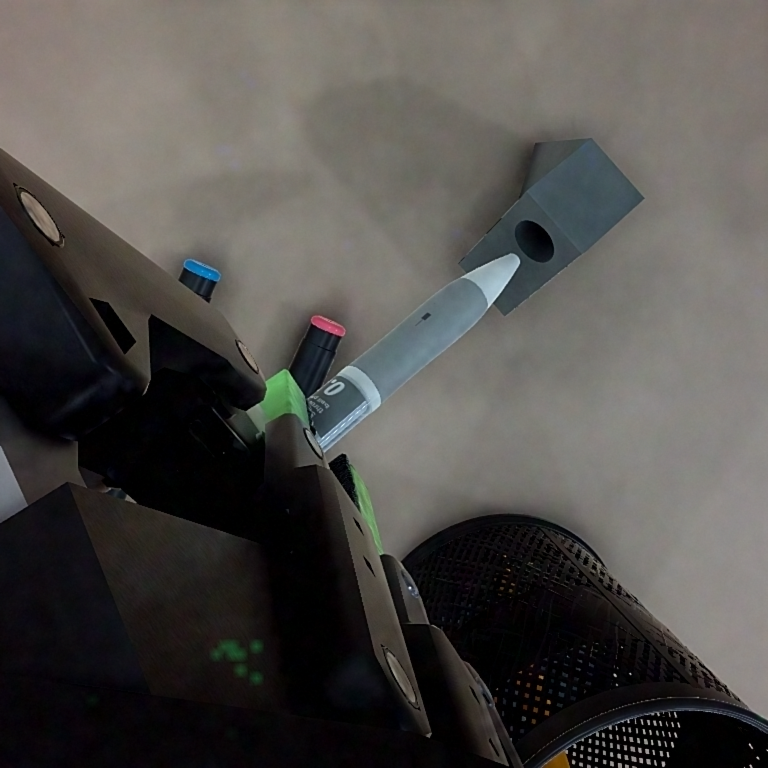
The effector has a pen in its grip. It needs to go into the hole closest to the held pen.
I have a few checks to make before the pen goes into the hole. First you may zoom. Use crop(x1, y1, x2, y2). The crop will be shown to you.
crop(390, 180, 600, 390)
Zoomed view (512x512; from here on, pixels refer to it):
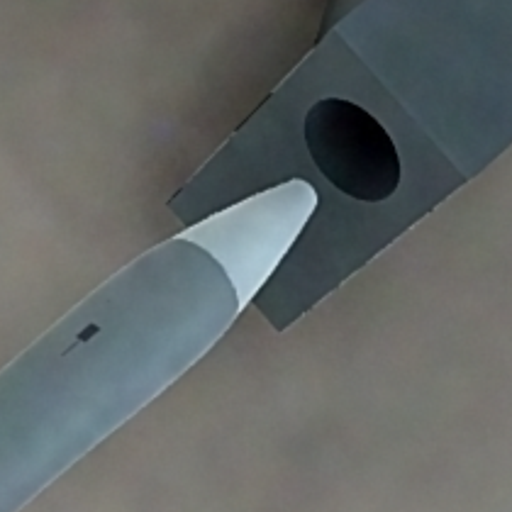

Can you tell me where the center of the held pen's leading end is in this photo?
[304, 193]

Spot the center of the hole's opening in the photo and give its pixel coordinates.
[351, 150]

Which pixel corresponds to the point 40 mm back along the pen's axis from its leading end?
[16, 433]

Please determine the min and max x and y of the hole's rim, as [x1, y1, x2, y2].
[304, 98, 400, 201]

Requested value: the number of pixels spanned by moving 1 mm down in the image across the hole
10.5

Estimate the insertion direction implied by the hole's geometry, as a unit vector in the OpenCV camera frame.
[0.69, -0.59, 0.42]

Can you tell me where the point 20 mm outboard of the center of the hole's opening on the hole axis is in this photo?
[217, 265]

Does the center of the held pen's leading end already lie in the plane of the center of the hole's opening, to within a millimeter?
no

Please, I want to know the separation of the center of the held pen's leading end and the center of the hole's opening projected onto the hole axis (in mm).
5 mm

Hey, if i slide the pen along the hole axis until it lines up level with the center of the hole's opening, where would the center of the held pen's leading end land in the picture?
[337, 164]

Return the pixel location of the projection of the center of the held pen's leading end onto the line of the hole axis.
[318, 179]

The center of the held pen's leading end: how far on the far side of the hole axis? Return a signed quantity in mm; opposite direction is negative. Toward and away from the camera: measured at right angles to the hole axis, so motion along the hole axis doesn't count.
3

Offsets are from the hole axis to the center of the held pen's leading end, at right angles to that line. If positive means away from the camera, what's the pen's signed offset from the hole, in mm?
+3 mm

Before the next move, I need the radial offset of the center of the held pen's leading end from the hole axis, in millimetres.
3 mm
